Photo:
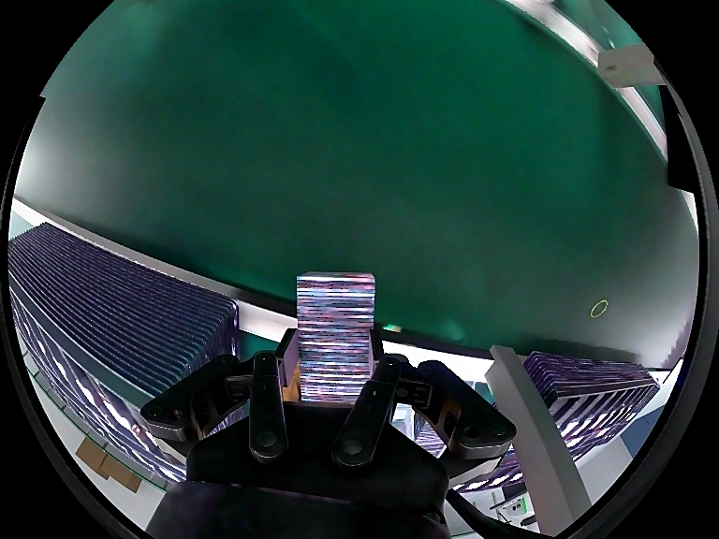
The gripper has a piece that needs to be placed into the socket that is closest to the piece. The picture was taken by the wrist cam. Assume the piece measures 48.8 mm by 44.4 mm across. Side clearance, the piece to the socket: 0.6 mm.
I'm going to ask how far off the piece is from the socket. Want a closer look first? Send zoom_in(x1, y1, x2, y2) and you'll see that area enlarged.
zoom_in(220, 230, 440, 450)
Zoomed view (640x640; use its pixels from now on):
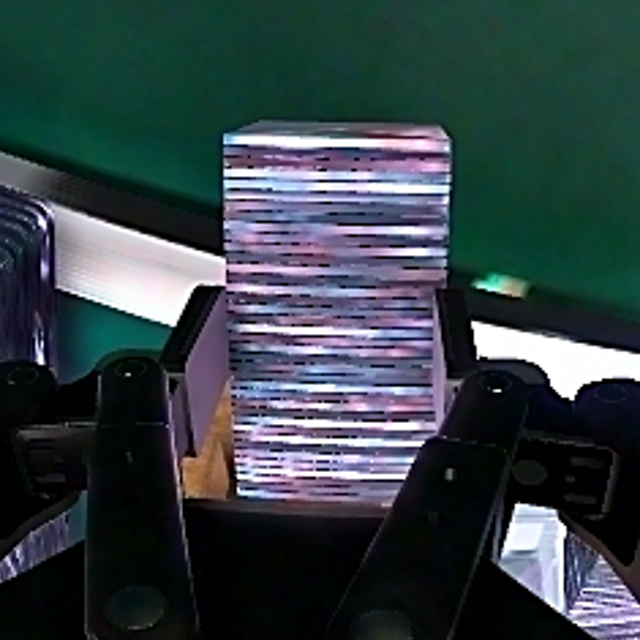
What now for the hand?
Tilt the piece's rear end 2.7° left and 20.8° to the near side, pivoting on its leading end. Move the piece 14.7 mm left and 2.3 mm to the near side. Then slide it straight in.
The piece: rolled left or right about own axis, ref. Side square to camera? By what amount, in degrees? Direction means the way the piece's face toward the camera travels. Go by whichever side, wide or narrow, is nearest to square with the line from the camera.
left, 3.9°
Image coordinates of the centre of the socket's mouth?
(292, 503)
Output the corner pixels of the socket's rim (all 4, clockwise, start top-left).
(220, 437), (383, 447), (378, 575), (190, 559)
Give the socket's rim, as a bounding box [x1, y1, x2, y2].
[190, 437, 383, 575]
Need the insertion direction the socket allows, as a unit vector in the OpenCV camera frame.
[-0.03, 0.91, 0.41]
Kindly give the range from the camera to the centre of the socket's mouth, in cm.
21.5 cm
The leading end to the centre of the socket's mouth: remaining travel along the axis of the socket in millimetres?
17.2 mm
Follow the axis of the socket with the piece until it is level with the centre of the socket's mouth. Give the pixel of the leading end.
(343, 493)
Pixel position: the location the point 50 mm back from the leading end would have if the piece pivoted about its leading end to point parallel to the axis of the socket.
(337, 319)
